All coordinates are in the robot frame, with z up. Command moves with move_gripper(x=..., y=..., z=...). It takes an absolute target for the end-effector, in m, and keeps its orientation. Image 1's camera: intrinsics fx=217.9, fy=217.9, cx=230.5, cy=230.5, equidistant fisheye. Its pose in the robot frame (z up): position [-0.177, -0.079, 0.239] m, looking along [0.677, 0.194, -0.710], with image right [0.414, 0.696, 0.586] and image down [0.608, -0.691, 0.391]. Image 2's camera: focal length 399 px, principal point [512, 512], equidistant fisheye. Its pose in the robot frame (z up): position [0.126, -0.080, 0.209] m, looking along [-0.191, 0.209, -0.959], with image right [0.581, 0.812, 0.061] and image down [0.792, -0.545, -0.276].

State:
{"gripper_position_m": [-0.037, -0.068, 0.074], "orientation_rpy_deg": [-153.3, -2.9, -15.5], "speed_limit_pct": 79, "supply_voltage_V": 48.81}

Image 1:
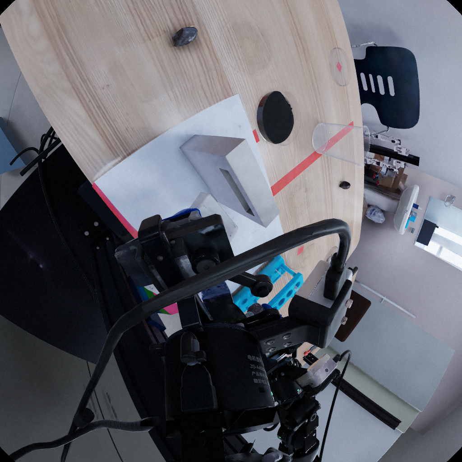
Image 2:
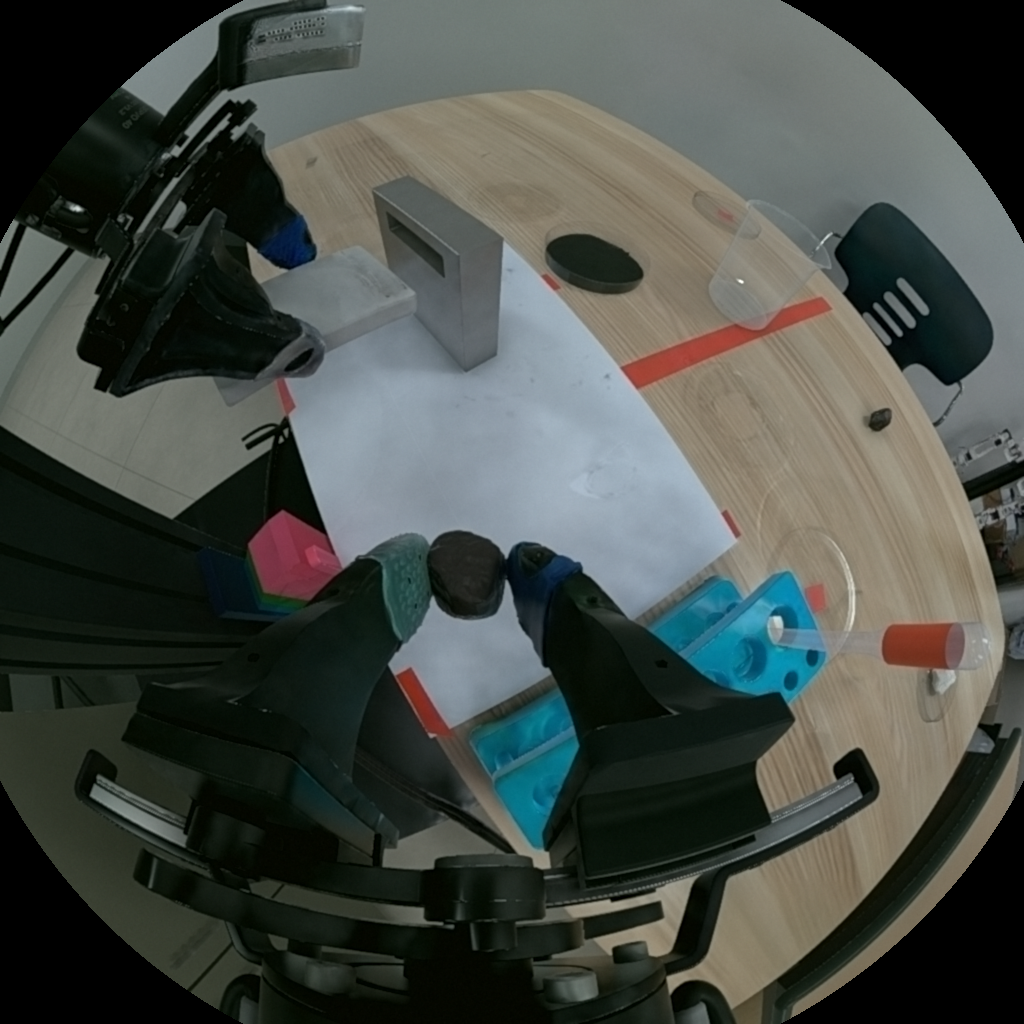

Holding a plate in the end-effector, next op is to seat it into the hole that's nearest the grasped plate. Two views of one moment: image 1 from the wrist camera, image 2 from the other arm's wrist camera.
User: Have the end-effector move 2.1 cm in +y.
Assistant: move_gripper(x=-0.037, y=-0.047, z=0.074)
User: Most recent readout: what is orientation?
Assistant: [-153.3, -2.9, -15.5]
